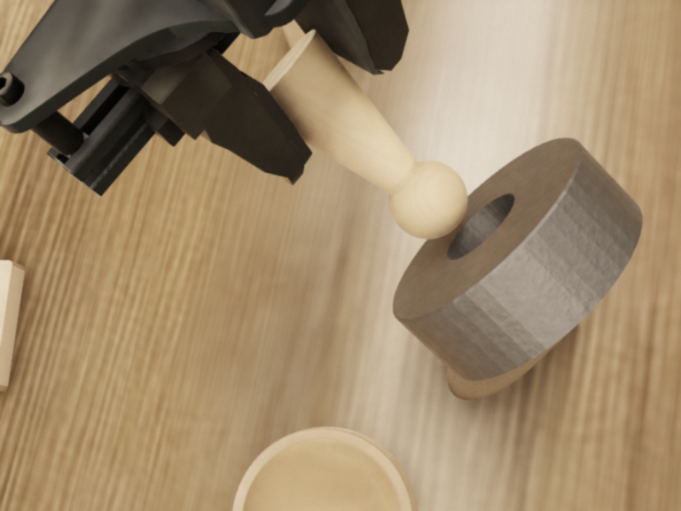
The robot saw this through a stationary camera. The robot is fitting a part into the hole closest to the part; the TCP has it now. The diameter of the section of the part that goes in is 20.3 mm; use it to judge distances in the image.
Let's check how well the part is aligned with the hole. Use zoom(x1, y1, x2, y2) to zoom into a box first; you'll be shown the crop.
zoom(220, 0, 560, 340)
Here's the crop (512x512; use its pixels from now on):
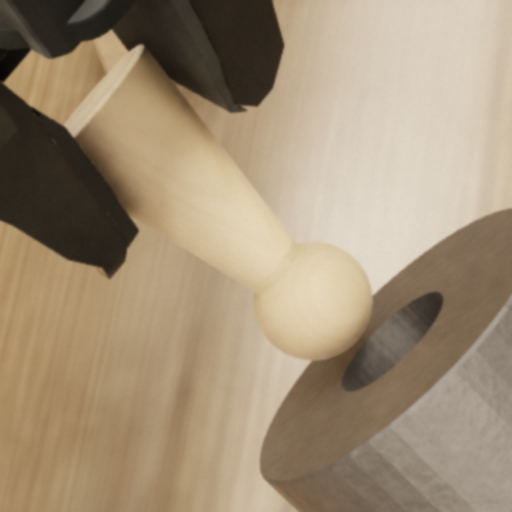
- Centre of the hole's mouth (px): [391, 341]
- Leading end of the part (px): [354, 338]
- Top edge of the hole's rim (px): [440, 292]
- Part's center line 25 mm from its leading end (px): [250, 245]
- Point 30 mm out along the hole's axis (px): [266, 216]
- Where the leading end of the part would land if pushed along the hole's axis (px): [365, 349]
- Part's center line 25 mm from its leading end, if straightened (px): [253, 238]
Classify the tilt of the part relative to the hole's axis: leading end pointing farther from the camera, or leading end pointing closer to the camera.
Farther
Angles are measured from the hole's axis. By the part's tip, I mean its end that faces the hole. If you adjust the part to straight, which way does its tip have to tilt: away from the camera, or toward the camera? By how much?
Toward the camera, 6.2 degrees
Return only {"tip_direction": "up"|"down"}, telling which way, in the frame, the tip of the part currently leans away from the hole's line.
{"tip_direction": "up"}
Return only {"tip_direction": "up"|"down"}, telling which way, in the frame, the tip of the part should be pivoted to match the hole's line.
{"tip_direction": "down"}
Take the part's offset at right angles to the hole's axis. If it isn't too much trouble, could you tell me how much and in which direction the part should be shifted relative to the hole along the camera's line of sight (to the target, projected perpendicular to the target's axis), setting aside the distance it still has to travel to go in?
7 mm toward the camera
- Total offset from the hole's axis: 8 mm
